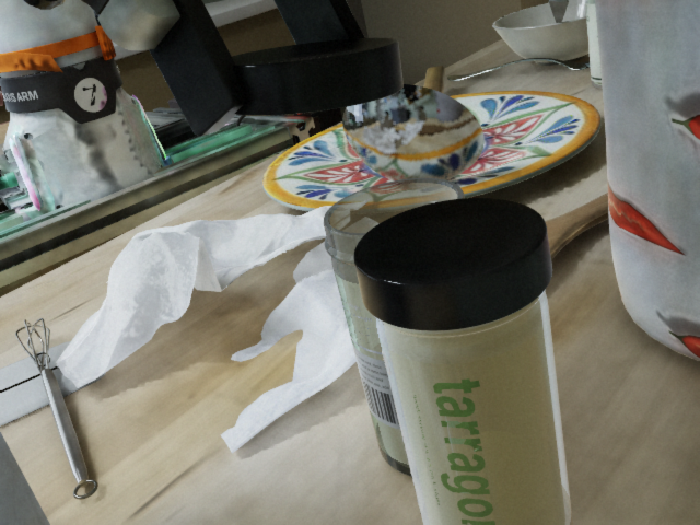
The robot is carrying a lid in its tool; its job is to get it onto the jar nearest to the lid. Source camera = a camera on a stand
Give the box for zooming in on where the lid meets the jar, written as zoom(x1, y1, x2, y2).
zoom(170, 40, 550, 420)
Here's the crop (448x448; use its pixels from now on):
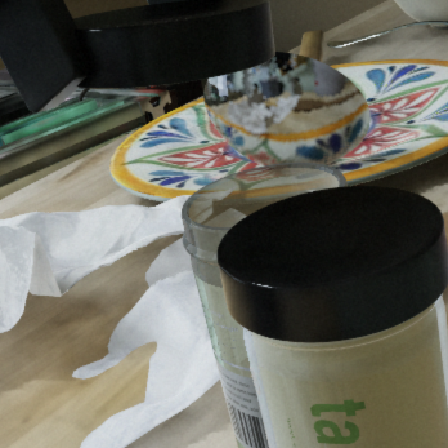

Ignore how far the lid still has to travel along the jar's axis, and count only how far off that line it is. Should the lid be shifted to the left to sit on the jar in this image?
No

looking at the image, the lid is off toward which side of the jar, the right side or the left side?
the left side

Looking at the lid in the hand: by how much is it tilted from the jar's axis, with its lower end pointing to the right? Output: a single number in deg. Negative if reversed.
-6.2

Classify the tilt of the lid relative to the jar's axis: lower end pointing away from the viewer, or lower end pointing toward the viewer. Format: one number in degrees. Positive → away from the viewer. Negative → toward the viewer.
-2.9

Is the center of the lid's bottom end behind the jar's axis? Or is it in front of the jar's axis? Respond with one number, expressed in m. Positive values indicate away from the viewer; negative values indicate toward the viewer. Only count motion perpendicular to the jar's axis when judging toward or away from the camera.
-0.0121

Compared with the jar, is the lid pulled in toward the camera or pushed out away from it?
Pulled in

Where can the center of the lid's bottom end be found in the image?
x=168, y=66

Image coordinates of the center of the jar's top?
x=262, y=193

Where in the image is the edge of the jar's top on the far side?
x=253, y=166

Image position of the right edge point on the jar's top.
x=345, y=174

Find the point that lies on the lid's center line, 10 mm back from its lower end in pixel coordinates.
x=163, y=24

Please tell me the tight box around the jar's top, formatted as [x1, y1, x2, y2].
[181, 161, 345, 230]

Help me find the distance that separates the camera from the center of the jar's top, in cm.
23.2 cm

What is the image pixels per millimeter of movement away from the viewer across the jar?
1.3

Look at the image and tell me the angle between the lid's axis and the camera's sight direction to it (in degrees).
81.5 degrees

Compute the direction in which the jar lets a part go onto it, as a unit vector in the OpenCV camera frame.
[0.22, 0.88, 0.42]

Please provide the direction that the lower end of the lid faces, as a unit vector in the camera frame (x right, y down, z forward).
[0.11, 0.92, 0.37]

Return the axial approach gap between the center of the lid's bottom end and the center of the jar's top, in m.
0.0424 m

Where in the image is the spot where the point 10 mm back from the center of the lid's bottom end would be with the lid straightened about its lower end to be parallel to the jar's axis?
x=158, y=25

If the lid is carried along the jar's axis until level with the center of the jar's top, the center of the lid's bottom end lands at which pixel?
x=206, y=222
